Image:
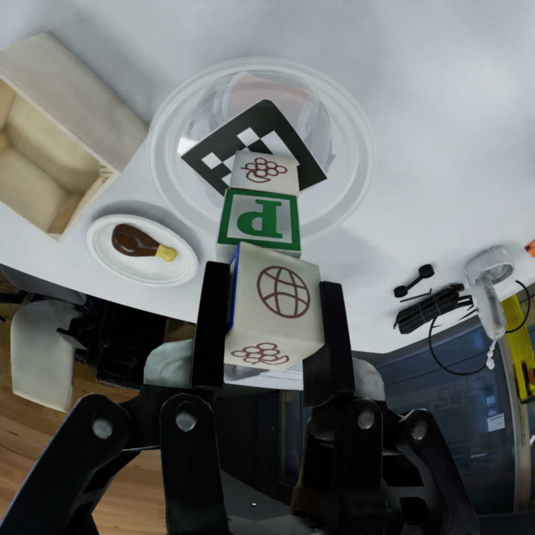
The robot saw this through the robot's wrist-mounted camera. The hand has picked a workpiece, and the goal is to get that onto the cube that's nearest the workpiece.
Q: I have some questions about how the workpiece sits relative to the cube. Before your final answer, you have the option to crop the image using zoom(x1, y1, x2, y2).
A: zoom(160, 190, 350, 380)
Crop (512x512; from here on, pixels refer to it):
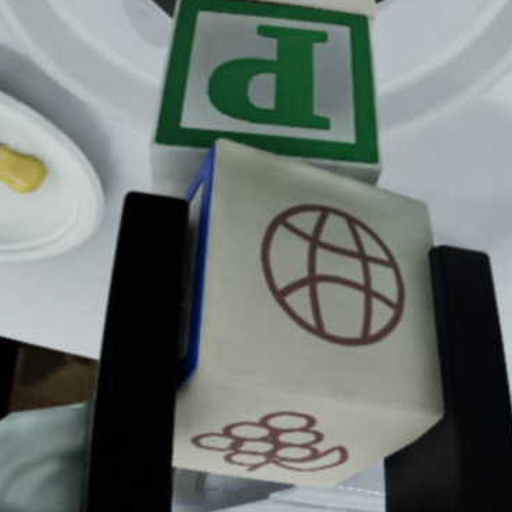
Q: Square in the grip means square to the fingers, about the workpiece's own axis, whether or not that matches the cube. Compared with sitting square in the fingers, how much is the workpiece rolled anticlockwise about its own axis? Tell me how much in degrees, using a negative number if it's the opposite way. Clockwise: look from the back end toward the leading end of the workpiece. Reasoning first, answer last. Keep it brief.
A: Across its leading end, its midline runs from x=176, y=206 to x=373, y=260
Square in the fingers, that would run from x=171, y=218 to x=382, y=250
So it's rolled about 11° clockwise
=> -11
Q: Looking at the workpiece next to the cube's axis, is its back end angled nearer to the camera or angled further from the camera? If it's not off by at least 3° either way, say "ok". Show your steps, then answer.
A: Leading end at x=280, y=235
20 mm back along its center line: x=278, y=369
If it were straight, that would be at x=275, y=375
The difference has a component of 5.0 px nearer to the camera
At about 2.83 px/mm, that's 5.0 / 2.83 = 1.8 mm
Its back end leans asin(1.8 / 20) = 5° that way, so its leading end points further from the camera
=> nearer
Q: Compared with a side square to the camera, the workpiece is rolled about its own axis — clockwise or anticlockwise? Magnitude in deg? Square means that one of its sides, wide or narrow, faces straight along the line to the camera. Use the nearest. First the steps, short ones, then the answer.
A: Across its leading end, its midline runs from x=176, y=206 to x=373, y=260
Square to the camera, that would run from x=171, y=233 to x=388, y=235
So it's rolled about 24° clockwise
=> 24° clockwise
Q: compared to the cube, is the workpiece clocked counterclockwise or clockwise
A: clockwise
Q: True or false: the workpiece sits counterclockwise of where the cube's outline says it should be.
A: False.
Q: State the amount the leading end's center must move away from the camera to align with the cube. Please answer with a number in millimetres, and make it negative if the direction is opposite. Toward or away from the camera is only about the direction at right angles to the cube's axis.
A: +1.9
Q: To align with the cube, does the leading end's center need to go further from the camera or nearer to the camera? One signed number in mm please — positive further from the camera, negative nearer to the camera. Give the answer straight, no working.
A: +1.9
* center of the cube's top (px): x=257, y=220
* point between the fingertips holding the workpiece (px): x=296, y=260
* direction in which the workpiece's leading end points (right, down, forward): [0.00, -0.78, 0.62]
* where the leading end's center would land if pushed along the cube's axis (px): x=280, y=214
